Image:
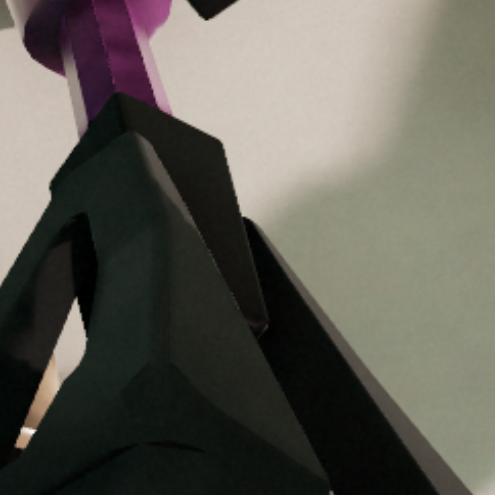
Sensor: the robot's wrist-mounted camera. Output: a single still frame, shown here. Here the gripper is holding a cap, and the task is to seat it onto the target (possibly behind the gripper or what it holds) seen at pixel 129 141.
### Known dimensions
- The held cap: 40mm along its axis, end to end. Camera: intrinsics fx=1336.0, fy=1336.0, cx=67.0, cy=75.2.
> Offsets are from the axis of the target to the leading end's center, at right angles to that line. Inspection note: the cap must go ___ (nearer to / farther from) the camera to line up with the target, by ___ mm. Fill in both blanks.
Farther from, 1.5 mm
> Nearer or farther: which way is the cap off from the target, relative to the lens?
Nearer
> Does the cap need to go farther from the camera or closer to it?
Farther from the camera, by 1.5 mm.
